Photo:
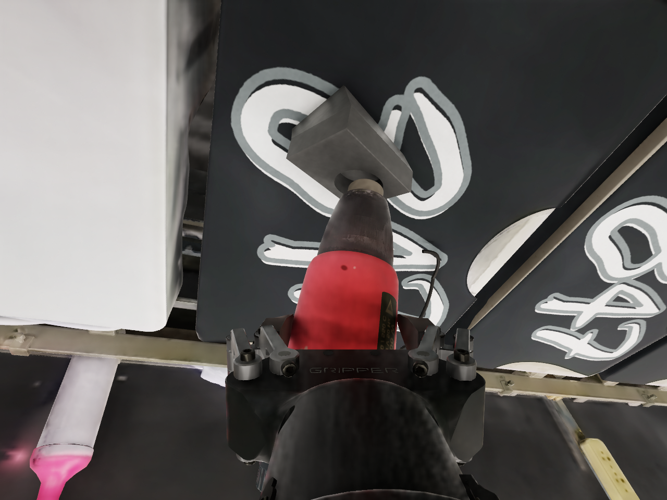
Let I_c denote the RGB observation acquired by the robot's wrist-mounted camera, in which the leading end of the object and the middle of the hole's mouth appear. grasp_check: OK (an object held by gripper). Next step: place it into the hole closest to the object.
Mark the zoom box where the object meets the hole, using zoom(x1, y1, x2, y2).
zoom(260, 110, 490, 340)
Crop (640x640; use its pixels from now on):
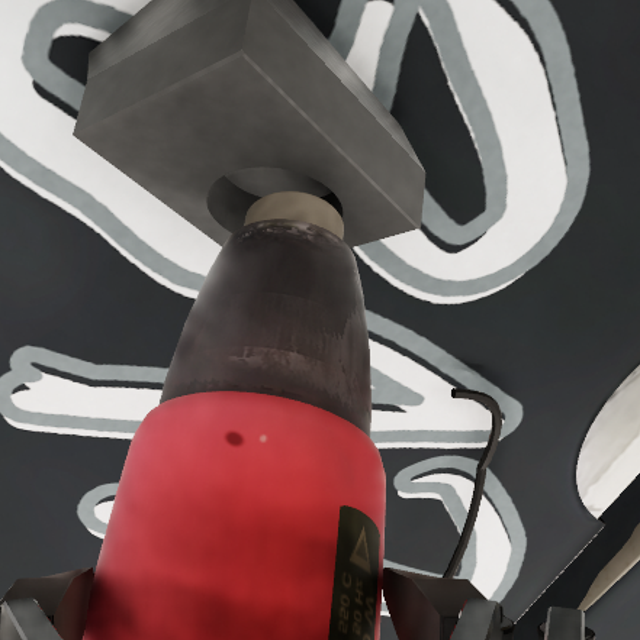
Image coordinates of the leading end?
[294, 223]
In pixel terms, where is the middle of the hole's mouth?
[274, 209]
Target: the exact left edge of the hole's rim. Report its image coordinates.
[206, 199]
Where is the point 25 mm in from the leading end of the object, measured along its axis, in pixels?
[284, 285]
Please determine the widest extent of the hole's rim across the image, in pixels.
138
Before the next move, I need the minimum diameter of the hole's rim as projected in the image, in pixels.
78
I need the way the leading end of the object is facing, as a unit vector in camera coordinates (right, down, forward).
[0.17, -0.87, 0.47]
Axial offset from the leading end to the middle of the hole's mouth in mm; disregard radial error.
10.1 mm
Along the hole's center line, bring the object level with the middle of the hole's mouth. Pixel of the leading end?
[298, 197]
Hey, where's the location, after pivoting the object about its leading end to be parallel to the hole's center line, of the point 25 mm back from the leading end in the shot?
[284, 290]
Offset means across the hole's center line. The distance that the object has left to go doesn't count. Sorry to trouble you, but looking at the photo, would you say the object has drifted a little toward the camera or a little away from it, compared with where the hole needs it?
toward
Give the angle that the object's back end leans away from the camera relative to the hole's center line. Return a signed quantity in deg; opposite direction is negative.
-7
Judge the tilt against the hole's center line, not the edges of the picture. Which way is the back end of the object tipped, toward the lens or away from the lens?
Toward the lens
